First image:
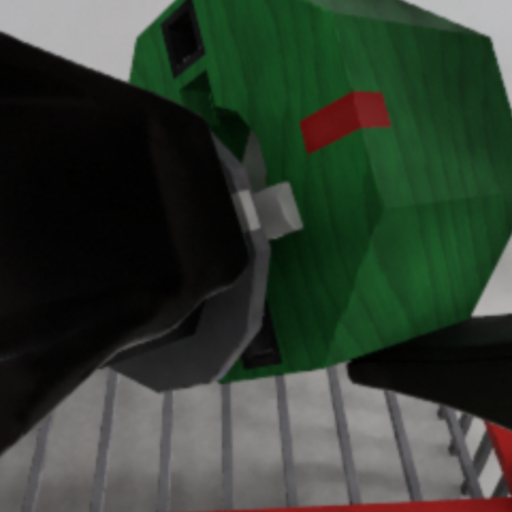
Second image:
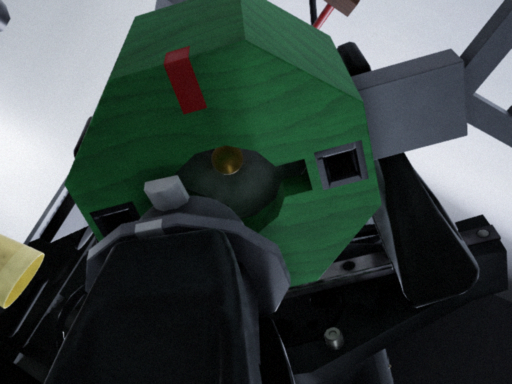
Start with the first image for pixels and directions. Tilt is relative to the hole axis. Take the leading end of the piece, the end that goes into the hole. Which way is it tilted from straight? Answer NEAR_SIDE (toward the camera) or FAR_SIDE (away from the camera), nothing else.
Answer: FAR_SIDE
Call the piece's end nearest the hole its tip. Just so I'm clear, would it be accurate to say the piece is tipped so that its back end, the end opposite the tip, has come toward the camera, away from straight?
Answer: Yes
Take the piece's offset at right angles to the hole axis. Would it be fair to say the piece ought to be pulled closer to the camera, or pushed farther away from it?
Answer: pushed
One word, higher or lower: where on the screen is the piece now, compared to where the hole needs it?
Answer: lower
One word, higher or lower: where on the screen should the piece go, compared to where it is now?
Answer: higher
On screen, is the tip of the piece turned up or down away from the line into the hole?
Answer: up
